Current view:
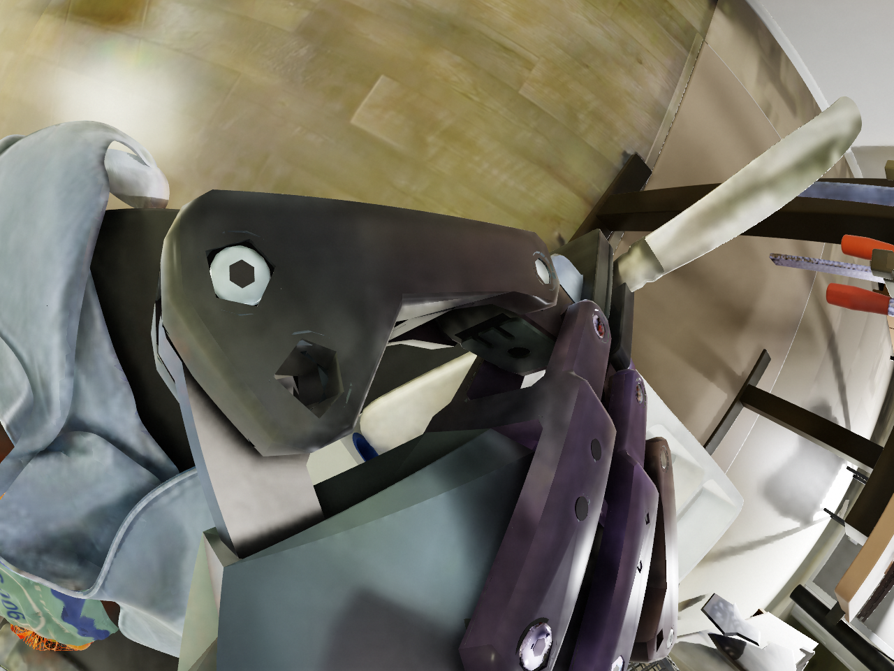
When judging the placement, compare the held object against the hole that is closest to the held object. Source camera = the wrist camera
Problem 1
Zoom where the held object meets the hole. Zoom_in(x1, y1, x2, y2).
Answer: zoom_in(280, 340, 460, 520)
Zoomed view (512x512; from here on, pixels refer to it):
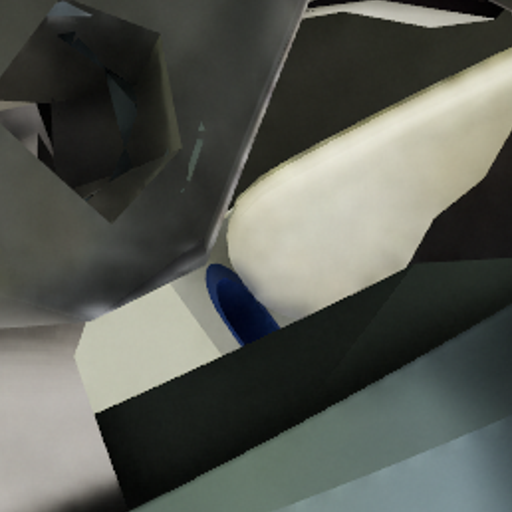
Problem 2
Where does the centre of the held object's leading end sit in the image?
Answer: (245, 280)
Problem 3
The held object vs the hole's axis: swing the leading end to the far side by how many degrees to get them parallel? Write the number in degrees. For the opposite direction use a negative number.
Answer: 6.8
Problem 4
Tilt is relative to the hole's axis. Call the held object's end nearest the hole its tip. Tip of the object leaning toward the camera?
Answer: Yes
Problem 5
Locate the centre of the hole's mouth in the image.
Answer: (267, 346)
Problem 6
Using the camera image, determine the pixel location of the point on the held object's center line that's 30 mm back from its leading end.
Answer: (409, 184)
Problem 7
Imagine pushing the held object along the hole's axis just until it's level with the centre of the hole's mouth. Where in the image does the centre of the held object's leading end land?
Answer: (234, 286)
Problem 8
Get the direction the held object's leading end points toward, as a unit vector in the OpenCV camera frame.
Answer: [-0.77, 0.52, 0.37]
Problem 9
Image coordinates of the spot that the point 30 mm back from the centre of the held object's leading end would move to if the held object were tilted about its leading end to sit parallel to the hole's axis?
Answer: (396, 193)
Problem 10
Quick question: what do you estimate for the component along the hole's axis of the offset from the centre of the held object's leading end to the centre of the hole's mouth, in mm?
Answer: 2.5 mm
